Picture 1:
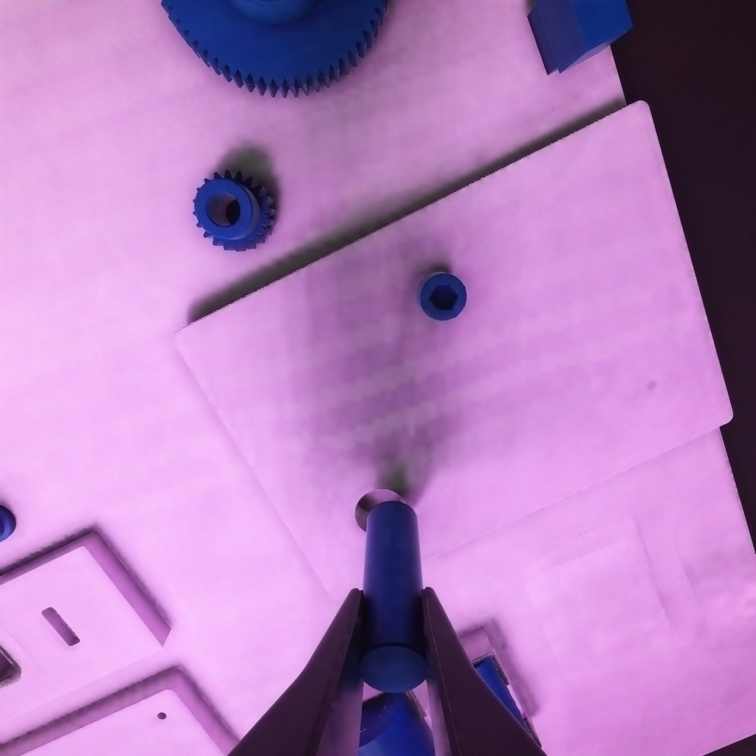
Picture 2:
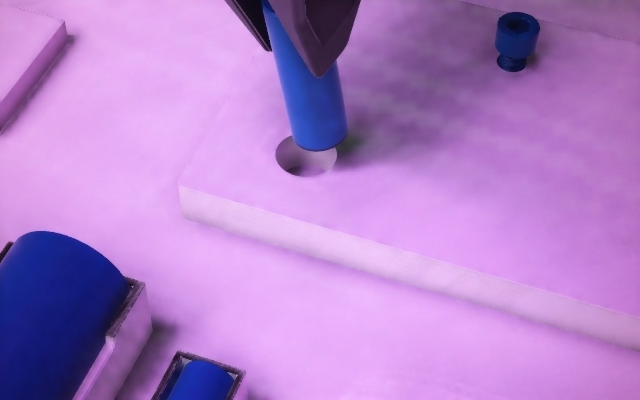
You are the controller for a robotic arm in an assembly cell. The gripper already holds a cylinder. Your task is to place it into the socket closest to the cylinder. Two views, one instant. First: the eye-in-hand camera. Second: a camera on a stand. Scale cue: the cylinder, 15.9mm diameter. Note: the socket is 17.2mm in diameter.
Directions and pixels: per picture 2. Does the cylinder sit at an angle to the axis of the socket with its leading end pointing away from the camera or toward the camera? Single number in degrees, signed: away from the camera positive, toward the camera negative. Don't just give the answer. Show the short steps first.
If it were straight, the cylinder would be seen about 45° from end-on
It's seen about 44° from end-on
Its tail end leans 45 - 44 = 1° toward the camera, so its leading end points away from the camera
So: +1
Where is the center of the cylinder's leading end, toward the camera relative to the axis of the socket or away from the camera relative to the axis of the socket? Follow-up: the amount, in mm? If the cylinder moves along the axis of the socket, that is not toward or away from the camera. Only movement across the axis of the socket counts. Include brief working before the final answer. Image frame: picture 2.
Picture 2: leading end at (320, 131), socket at (306, 154)
Picture 1: leading end at (392, 520), socket at (380, 512)
Let g be the gap along the axis, d the offset away from picture 2's camera, and s the offset to the right in picture 2
s ≈ 4.0 mm
In picture 2 it looks 6.3 mm out along the axis: 0.69 g + 0.72 d - 0.01 s = 6.3
In picture 1 it looks 2.8 mm out along the axis: 0.52 g - 0.67 d - 0.53 s = 2.8
Solving: g = 9.3 mm, d = -0.1 mm
So: toward, 0.1 mm
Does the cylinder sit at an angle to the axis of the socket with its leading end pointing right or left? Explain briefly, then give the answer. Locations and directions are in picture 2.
Leading end at (320, 131)
20 mm back along its center line: (309, 80)
If it were straight, that would be at (321, 78)
The difference has a component of 11.5 px left
At about 3.76 px/mm, that's 11.5 / 3.76 = 3.1 mm
Its tail end leans asin(3.1 / 20) = 9° that way, so its leading end points right
So: right
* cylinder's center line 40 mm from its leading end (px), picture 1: (393, 632)
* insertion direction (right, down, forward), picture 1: [-0.07, -0.26, 0.96]
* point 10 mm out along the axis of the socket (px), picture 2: (306, 129)
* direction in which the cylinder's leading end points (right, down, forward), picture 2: [0.14, 0.64, 0.75]
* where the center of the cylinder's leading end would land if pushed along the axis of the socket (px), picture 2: (320, 154)
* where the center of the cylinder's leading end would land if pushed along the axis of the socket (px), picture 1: (389, 505)
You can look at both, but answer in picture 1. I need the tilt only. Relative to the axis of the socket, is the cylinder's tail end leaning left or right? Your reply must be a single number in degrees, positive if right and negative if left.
-6
